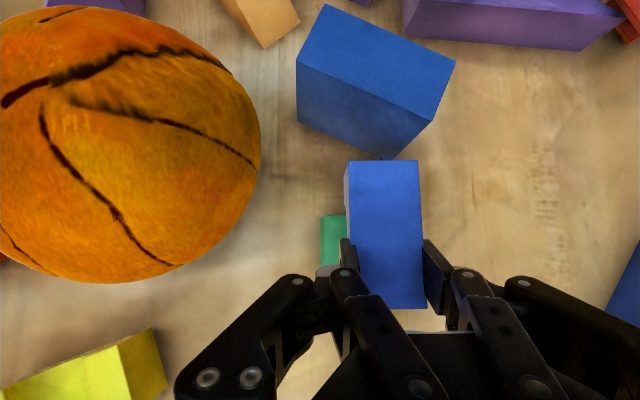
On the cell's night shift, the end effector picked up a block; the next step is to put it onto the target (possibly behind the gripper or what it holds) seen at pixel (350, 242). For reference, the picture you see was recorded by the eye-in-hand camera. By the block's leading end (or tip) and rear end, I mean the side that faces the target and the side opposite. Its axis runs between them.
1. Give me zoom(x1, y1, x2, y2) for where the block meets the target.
zoom(280, 130, 490, 340)
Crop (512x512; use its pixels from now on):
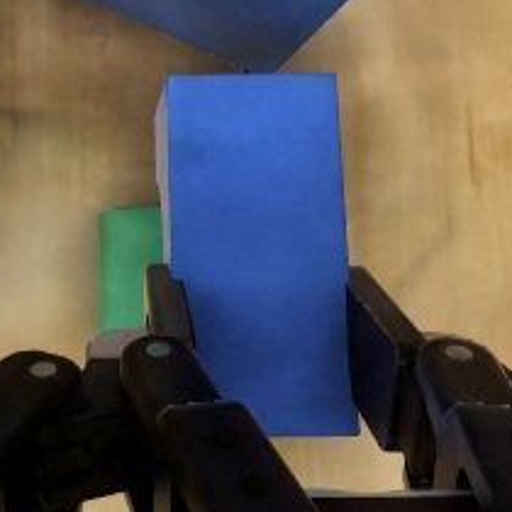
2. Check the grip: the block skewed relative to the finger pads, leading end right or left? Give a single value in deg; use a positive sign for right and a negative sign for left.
0
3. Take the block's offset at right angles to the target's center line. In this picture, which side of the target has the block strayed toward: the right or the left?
It has strayed toward the right.
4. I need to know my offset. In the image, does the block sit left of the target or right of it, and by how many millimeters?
Right of it, 14.2 mm
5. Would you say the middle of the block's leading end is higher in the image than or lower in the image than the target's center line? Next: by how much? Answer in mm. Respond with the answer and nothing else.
4.4 mm higher
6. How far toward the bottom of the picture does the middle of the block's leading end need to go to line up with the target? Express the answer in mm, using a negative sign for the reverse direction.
4.4
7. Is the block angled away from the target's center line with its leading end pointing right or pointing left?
right
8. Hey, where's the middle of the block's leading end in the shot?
[229, 256]
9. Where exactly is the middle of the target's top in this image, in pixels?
[171, 273]
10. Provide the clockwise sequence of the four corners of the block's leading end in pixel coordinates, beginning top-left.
[154, 114], [292, 112], [309, 406], [162, 408]
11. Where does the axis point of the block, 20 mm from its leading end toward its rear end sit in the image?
[244, 252]
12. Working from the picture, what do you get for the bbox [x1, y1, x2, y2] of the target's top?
[149, 206, 195, 343]
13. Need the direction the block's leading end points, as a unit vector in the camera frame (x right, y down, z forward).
[0.00, 0.15, 0.99]
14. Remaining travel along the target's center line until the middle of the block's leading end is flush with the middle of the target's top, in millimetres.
Hard to tell when looking along the axis: probably 0 to 15 mm. A look from the side would help.
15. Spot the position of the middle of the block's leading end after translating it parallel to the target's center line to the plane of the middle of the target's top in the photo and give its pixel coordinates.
[225, 257]
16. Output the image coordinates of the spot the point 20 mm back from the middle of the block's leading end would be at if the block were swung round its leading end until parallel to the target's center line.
[249, 252]
